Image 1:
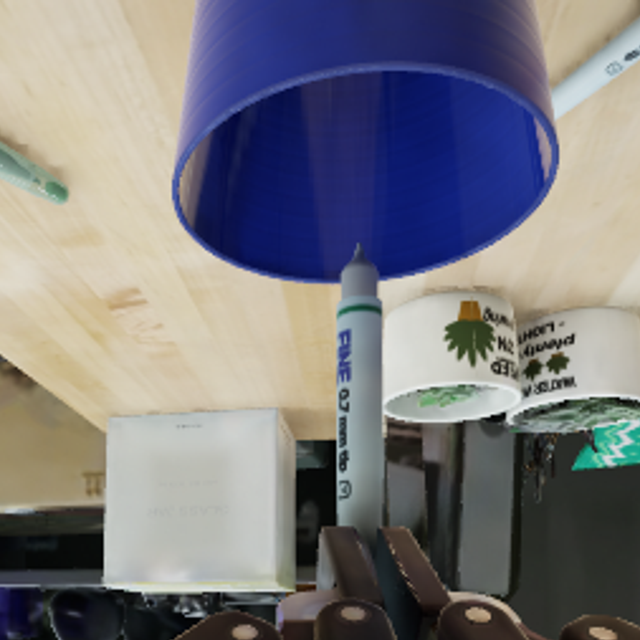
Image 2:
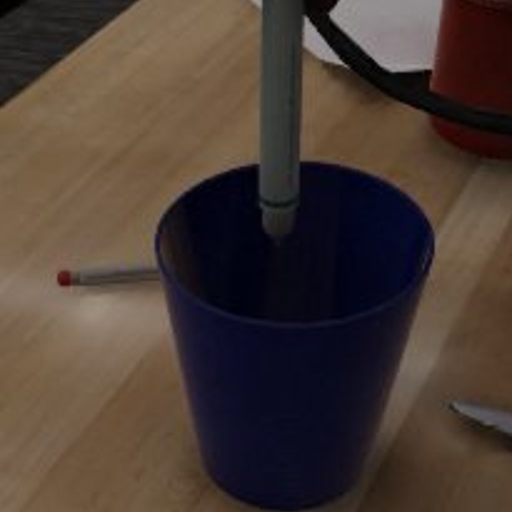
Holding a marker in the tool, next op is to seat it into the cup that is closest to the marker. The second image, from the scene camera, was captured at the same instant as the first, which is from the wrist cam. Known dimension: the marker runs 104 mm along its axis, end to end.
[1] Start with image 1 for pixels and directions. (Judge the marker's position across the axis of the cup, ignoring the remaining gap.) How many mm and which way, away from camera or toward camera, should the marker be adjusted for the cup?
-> 11.6 mm toward the camera.
